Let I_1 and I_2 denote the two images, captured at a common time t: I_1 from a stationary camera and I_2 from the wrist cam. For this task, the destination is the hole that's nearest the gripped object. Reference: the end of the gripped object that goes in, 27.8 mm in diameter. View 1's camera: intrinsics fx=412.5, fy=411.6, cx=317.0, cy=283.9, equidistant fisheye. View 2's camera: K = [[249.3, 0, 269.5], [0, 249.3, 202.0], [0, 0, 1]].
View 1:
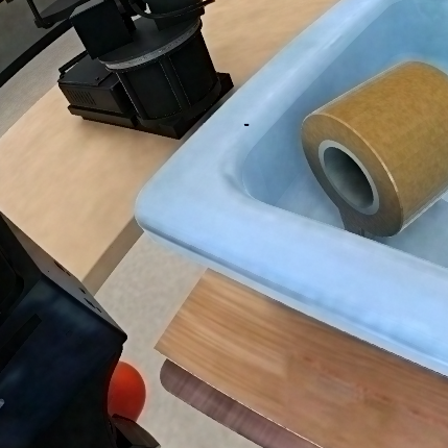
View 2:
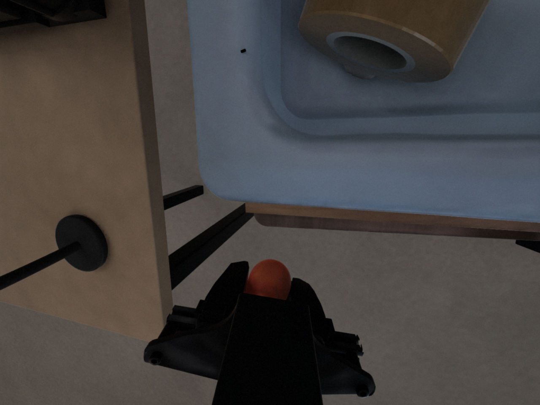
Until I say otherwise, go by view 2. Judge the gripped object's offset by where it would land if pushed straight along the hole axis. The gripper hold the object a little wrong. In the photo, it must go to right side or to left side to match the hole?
Right side
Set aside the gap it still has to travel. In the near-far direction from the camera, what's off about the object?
It's too far from the camera.
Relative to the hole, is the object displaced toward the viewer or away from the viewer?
Away from the viewer
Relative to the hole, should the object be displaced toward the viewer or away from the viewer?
Toward the viewer
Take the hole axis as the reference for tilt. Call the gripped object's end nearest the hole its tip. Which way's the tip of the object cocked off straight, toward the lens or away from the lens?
Toward
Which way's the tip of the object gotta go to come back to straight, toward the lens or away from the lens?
Away
